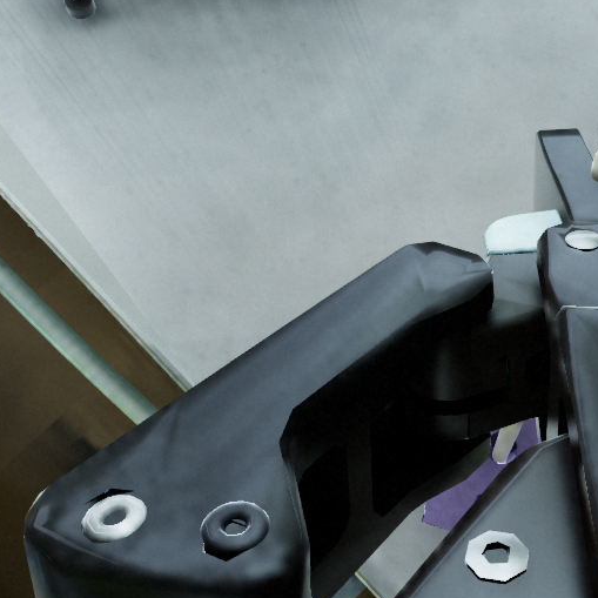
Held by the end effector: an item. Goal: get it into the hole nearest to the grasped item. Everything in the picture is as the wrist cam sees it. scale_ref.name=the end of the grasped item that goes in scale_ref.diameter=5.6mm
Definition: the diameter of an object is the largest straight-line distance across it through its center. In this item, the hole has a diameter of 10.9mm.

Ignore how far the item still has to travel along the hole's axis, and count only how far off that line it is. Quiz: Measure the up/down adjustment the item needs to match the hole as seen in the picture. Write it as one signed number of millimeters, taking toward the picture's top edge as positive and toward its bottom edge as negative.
+1.9 mm
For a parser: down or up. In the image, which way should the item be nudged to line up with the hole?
up
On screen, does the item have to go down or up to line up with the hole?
Up
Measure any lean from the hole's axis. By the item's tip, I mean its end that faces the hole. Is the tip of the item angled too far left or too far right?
Too far left
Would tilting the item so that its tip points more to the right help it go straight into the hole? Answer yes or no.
yes
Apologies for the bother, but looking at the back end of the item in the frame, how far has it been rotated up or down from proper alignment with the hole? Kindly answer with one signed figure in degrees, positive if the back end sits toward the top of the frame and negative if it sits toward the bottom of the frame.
+19°
